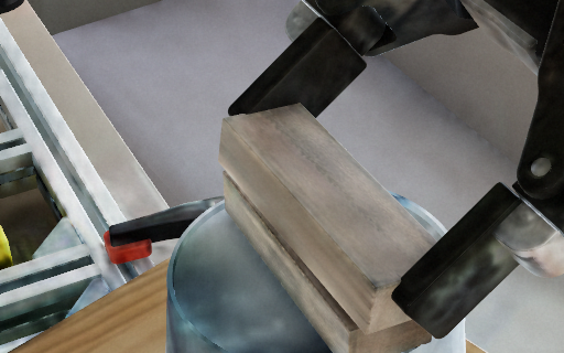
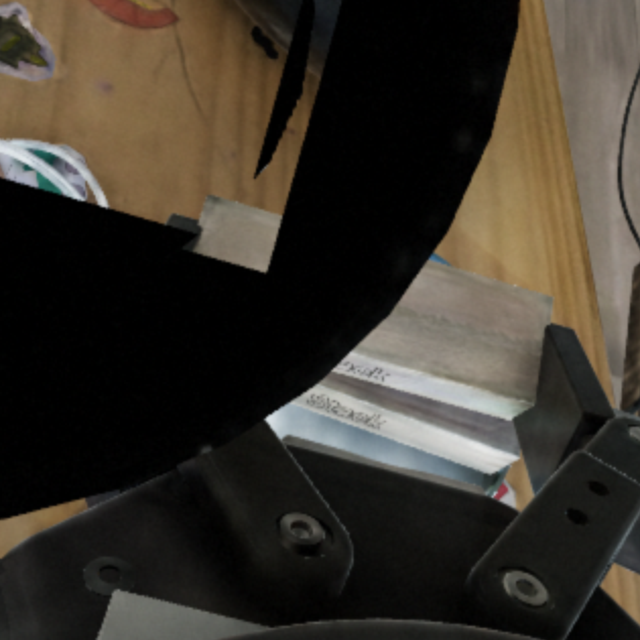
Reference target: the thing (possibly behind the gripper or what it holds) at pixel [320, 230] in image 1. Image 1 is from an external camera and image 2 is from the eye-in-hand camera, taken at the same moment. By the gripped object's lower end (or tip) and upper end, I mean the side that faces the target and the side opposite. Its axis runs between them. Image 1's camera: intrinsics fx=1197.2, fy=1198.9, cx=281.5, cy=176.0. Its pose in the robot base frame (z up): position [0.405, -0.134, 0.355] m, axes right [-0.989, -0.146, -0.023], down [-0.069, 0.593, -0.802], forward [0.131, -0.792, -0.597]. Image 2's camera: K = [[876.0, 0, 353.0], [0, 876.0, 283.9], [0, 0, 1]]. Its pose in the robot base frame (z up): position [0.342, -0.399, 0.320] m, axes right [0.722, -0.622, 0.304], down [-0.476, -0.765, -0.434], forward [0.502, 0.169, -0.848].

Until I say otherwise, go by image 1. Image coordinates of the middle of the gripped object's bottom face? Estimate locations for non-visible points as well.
[325, 230]
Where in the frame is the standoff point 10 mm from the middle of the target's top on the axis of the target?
[320, 200]
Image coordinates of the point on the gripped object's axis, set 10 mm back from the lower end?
[330, 200]
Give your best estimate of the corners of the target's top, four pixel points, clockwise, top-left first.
[220, 169], [298, 145], [437, 300], [348, 334]
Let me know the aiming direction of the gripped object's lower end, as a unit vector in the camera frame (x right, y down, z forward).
[-0.12, 0.80, 0.58]
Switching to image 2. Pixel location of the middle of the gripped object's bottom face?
[357, 322]
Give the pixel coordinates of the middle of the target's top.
[375, 351]
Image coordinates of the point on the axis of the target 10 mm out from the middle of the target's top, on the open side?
[391, 334]
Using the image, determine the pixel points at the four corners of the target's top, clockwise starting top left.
[230, 243], [536, 360], [521, 461], [193, 342]
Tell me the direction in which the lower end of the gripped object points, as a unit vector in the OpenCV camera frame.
[-0.22, 0.34, 0.91]
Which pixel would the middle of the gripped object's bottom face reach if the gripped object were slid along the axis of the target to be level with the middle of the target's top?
[349, 332]
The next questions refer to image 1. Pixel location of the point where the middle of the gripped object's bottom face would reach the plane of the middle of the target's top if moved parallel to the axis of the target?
[325, 247]
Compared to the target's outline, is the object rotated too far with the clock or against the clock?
against
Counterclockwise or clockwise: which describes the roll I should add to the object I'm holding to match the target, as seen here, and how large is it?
Clockwise, 4°.
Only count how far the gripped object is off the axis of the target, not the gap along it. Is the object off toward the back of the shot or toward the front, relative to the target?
Toward the front
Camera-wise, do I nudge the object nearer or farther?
farther
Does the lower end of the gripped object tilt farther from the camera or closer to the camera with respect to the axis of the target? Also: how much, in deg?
Closer, 1 deg
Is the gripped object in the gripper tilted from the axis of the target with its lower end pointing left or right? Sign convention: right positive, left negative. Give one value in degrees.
-8
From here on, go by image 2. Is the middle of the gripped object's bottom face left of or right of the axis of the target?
Left
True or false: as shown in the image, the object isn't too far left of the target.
False
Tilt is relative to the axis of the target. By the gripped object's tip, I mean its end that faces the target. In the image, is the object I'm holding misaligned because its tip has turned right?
Yes
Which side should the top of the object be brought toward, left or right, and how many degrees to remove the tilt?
Right, 5°
